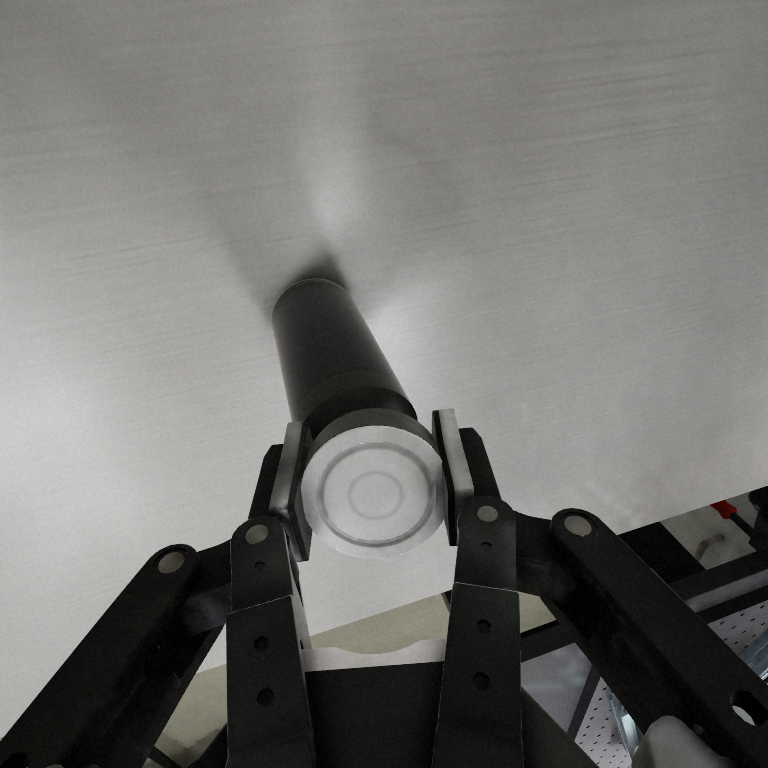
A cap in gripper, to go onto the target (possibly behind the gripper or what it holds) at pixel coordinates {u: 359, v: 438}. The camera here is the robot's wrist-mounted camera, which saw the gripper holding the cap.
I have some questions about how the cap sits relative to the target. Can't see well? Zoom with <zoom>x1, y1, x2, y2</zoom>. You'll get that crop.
<zoom>230, 320, 460, 550</zoom>
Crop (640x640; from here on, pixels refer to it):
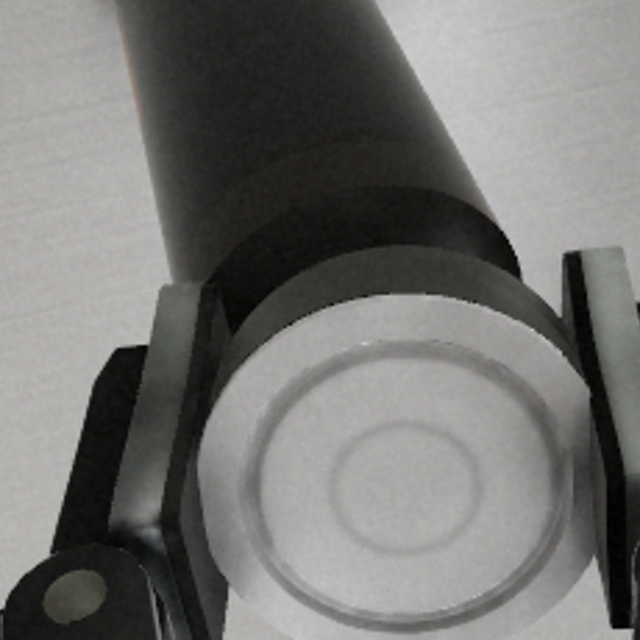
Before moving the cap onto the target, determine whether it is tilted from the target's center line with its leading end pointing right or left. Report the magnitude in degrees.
9.2° right
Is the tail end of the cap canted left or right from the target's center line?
Left
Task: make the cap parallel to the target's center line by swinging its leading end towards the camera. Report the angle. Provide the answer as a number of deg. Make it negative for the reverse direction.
+19.8
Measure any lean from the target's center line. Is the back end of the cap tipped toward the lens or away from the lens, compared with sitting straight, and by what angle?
Toward the lens, 19.8°
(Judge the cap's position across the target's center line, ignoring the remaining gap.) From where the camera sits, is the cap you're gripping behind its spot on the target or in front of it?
In front
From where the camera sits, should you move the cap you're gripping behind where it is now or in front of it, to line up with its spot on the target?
Behind
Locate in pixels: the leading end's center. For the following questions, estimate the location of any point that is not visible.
[403, 425]
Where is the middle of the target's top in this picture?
[360, 328]
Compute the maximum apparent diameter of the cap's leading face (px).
384
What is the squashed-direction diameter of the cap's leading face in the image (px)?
341
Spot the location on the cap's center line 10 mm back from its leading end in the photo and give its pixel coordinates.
[404, 474]
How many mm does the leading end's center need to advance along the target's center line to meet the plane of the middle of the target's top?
18.0 mm
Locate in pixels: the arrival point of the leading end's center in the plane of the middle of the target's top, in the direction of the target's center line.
[362, 317]
